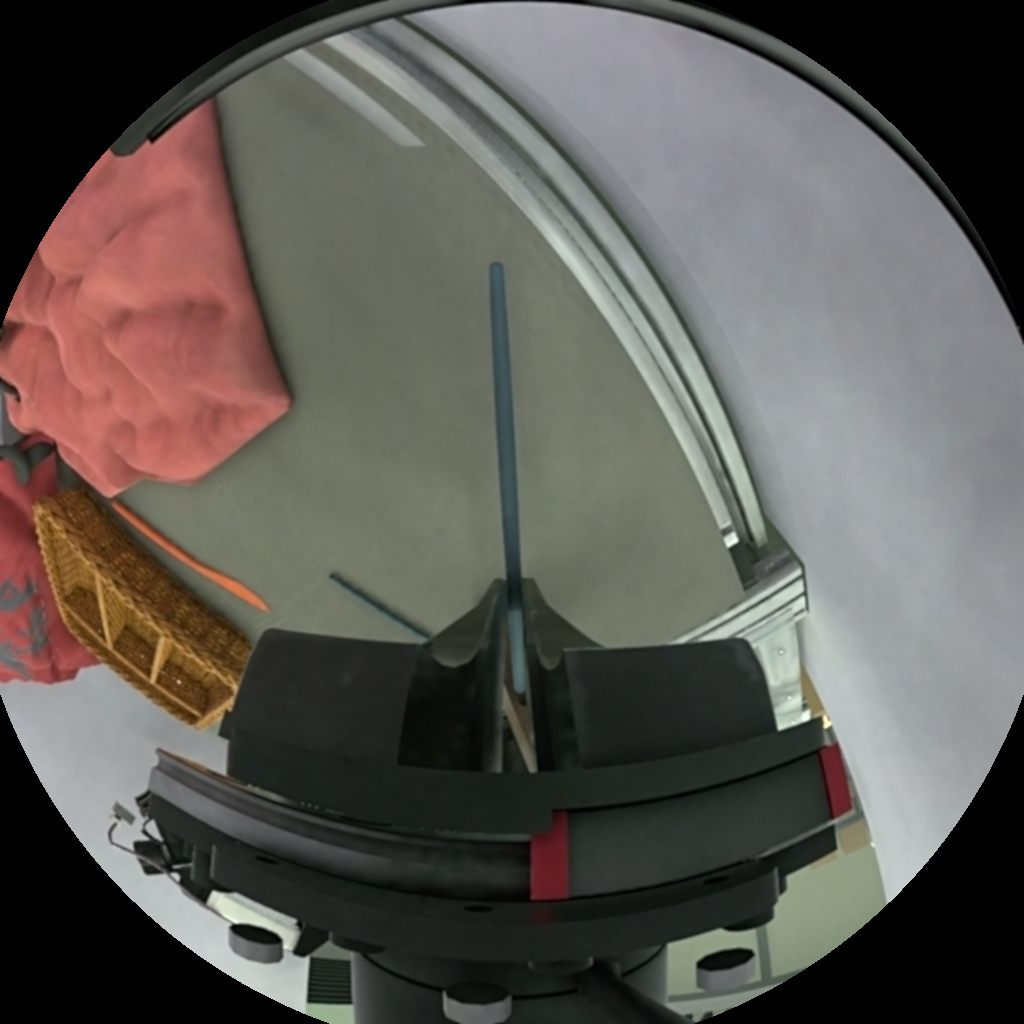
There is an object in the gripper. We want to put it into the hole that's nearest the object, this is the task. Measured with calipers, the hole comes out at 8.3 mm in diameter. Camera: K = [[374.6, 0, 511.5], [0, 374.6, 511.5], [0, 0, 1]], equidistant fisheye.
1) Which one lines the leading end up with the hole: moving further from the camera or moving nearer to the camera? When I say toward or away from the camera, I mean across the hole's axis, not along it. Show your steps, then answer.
Leading end at (520,688), hole at (524,699)
Gap along the axis ≈ 2.9 mm
Pushed straight in, it lands at (520,690)
Its miss has a component of 9.4 px further from the camera
Scale that way ≈ 1.54 px/mm
Offset = 9.4 / 1.54 = 6.1 mm
Answer: nearer
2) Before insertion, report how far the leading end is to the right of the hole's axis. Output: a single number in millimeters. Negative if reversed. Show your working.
Leading end at (520,688), hole at (524,699)
Gap along the axis ≈ 2.9 mm
Pushed straight in, it lands at (520,690)
Its miss has a component of 3.9 px to the left
Scale that way ≈ 1.8 px/mm
Offset = 3.9 / 1.8 = 2.2 mm
Answer: -2.2
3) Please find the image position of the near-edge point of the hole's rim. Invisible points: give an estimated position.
(525,706)
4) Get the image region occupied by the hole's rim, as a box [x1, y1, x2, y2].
[517, 693, 532, 706]
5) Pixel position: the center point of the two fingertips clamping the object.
(514,576)
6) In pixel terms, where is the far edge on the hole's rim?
(524,693)
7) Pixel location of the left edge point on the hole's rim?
(517,700)
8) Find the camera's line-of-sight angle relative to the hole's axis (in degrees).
26°
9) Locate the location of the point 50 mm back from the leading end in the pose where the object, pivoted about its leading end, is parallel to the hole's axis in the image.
(517,636)
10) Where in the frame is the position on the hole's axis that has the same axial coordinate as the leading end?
(524,697)
